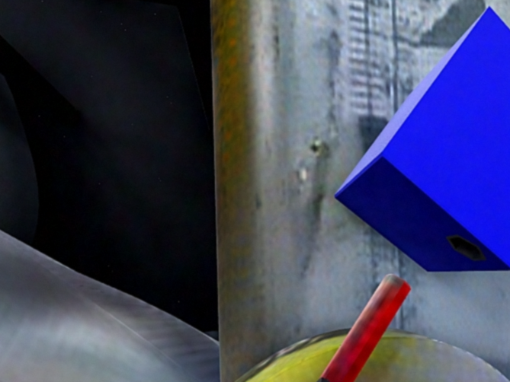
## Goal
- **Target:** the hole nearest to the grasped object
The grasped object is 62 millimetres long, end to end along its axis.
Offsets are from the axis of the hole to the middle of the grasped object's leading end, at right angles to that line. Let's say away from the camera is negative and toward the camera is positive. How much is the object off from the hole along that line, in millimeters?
-2 mm

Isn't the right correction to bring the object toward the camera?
Yes

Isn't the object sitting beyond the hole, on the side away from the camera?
Yes

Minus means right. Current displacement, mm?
9 mm

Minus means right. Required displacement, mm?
-9 mm
